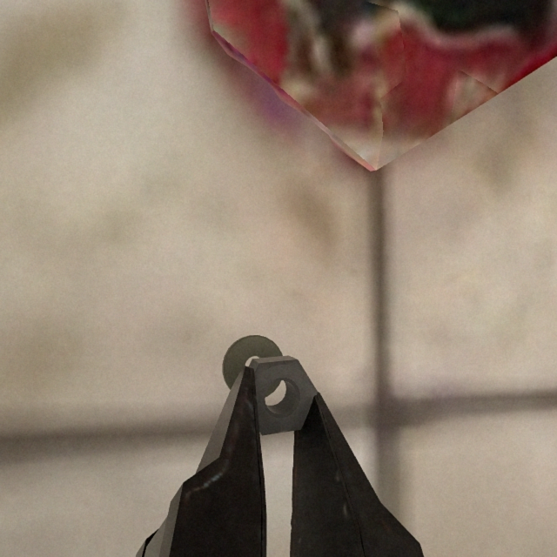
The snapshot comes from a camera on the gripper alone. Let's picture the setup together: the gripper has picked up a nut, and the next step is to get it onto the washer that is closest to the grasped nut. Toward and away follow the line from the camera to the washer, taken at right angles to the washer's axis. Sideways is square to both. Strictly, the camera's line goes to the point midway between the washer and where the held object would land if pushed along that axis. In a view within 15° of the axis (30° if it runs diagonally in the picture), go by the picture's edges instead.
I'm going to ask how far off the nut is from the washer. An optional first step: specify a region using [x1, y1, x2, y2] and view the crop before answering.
[160, 240, 360, 440]
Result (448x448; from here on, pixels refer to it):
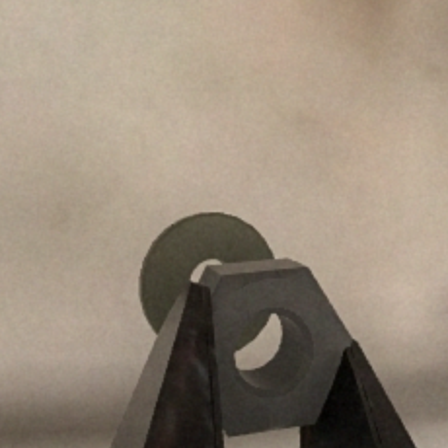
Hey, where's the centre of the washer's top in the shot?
(213, 284)
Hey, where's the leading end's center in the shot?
(248, 334)
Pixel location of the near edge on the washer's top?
(145, 264)
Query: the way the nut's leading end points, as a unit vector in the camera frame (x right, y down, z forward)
[-0.30, 0.05, 0.95]
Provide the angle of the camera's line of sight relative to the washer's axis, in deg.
18
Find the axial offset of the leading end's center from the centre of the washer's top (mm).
8
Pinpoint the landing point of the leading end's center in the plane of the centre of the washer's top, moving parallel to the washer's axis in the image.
(224, 325)
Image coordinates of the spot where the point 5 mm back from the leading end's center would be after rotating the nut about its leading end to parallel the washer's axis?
(265, 340)
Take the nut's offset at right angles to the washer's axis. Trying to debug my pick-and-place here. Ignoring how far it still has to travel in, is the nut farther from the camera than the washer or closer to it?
Farther
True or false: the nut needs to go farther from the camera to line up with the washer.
False
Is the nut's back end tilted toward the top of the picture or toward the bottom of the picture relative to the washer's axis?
down
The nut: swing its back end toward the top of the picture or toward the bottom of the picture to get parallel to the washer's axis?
up
